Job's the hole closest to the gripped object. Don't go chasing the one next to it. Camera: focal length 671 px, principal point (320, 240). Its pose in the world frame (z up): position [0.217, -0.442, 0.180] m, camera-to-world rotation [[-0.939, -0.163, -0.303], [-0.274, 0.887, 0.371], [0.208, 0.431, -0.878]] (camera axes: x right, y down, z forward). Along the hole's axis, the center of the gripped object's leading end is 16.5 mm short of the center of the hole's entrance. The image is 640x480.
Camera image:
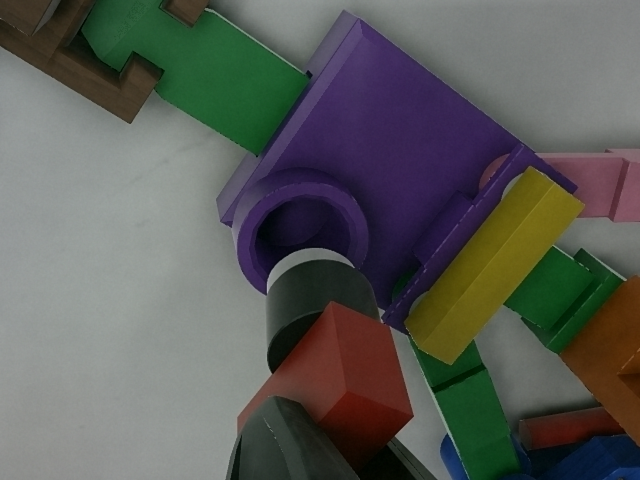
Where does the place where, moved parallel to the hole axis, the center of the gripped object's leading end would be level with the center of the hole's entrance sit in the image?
(299, 249)
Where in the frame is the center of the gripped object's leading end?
(312, 280)
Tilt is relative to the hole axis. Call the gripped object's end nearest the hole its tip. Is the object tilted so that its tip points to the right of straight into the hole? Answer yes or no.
yes
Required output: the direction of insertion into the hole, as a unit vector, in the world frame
[0.00, 0.00, -1.00]
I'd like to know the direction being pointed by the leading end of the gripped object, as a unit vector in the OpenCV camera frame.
[-0.10, -0.57, 0.82]
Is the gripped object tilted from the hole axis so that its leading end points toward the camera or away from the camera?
Toward
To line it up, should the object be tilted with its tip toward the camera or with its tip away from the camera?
Tilt it 6° with its tip away from the camera.
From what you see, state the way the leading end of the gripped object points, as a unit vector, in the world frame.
[-0.06, -0.17, -0.98]
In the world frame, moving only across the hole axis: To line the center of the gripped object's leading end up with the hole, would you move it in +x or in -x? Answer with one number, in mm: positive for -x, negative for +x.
1
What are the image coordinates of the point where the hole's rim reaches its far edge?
(321, 287)
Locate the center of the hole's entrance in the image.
(304, 245)
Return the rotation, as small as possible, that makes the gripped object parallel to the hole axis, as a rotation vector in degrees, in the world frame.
[10, -4, 0]
